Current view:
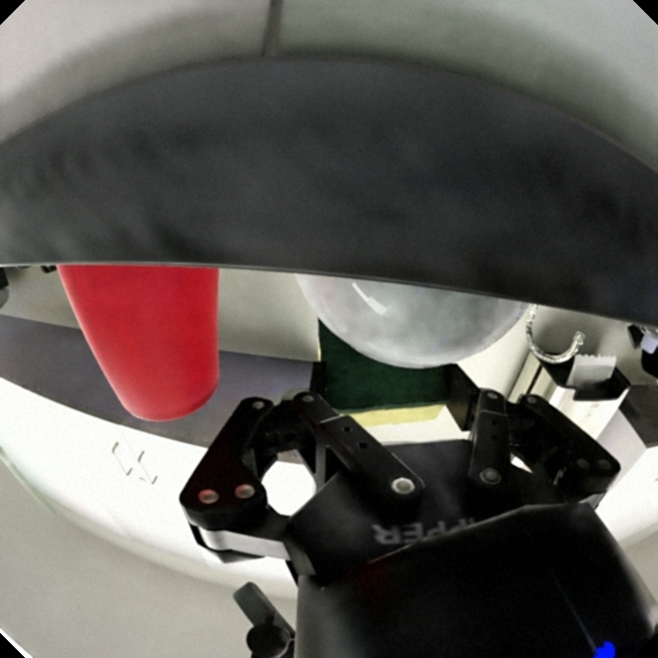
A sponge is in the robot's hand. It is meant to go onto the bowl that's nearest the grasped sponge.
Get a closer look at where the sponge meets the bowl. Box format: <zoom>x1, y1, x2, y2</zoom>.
<zoom>230, 190, 510, 470</zoom>
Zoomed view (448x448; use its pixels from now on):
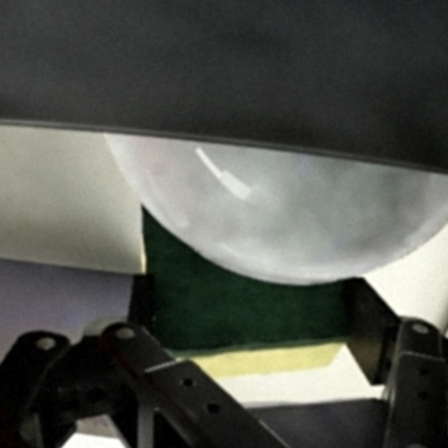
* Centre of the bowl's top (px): (272, 225)
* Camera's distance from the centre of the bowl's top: 15.8 cm
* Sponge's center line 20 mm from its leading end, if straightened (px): (234, 293)
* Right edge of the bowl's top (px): (368, 244)
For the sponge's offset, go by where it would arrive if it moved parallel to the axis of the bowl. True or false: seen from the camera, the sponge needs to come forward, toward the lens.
True
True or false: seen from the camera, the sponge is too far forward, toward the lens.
False
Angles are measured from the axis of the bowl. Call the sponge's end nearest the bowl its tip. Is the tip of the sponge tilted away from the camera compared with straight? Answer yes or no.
no
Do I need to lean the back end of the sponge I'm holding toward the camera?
Yes.
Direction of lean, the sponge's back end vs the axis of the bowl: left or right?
Left
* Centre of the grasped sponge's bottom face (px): (243, 249)
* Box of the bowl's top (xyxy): [174, 182, 367, 284]
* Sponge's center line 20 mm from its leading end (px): (234, 283)
